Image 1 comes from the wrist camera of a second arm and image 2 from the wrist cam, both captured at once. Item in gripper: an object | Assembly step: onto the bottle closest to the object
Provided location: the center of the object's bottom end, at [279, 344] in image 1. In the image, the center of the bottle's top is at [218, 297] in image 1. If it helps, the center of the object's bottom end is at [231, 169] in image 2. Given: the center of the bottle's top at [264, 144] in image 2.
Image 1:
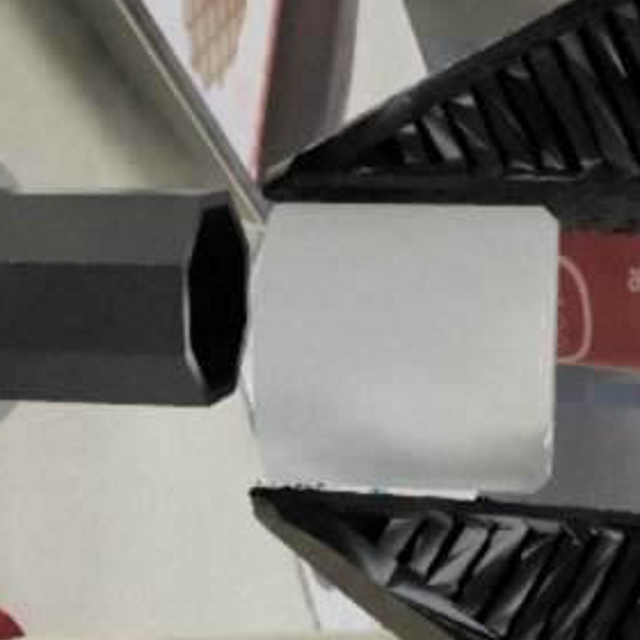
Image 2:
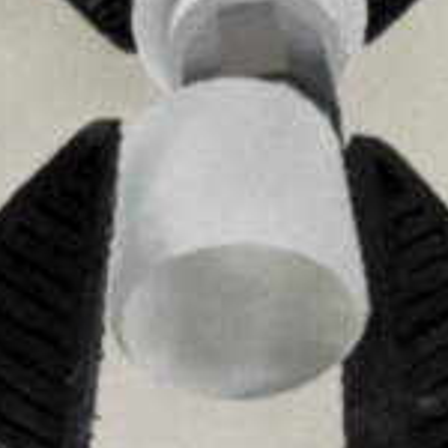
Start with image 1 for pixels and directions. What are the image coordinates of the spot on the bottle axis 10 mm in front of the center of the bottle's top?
[318, 299]
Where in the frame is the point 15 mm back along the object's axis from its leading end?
[434, 348]
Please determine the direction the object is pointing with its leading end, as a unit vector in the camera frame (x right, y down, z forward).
[-0.99, -0.03, 0.12]
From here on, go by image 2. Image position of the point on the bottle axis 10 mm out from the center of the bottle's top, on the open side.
[269, 186]
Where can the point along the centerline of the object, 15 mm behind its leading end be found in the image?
[235, 253]
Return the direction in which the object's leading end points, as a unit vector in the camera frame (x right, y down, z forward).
[-0.02, -0.52, 0.85]
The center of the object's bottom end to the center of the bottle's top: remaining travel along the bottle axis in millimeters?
6 mm
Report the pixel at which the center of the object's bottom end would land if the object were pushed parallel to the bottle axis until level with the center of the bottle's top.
[230, 144]
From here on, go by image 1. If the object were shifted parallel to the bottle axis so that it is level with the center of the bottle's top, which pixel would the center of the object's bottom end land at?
[217, 343]
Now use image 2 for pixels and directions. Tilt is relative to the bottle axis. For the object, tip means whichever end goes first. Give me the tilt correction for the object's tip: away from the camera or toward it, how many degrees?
Away from the camera, 6°
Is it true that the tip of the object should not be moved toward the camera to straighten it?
Yes
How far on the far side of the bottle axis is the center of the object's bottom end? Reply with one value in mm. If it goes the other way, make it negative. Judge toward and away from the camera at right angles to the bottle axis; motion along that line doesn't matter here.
0
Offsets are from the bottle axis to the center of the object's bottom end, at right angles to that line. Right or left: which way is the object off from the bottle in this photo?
It's off to the left.
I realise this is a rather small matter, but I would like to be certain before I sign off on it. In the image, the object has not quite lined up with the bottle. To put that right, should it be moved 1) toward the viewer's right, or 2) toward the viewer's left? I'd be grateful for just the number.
1
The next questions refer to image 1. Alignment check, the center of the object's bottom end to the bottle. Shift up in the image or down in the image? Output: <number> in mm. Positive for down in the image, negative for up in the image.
-4
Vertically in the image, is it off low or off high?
Low
